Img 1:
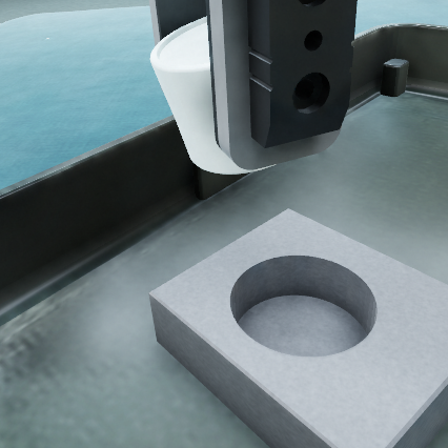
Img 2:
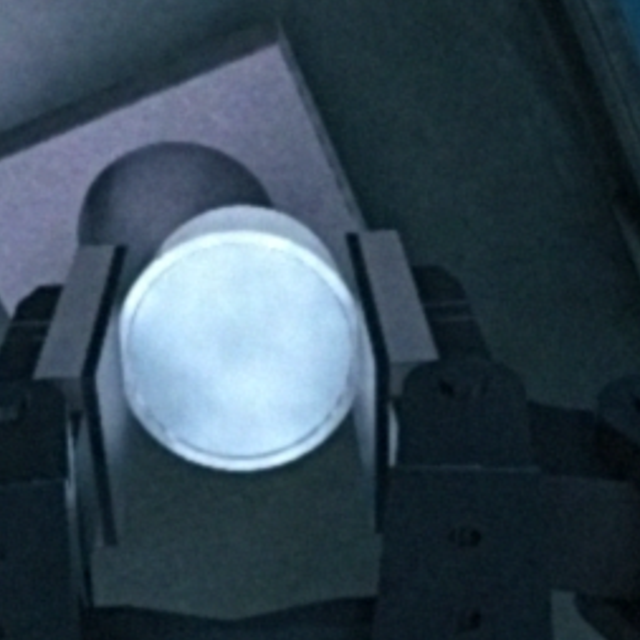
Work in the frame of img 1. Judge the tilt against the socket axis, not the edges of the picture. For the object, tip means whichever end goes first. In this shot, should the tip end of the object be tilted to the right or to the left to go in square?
It should be tilted to the left.
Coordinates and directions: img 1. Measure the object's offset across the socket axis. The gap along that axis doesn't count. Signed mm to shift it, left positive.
-11.5 mm
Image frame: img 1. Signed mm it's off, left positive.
11.5 mm
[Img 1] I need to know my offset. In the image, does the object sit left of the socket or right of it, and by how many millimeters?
Left of it, 11.5 mm
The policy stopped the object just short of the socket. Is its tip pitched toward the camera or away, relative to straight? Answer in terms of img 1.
Its tip is pitched away from the camera.
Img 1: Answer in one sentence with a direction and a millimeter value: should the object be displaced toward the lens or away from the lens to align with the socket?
It should be displaced 7.3 mm toward the lens.
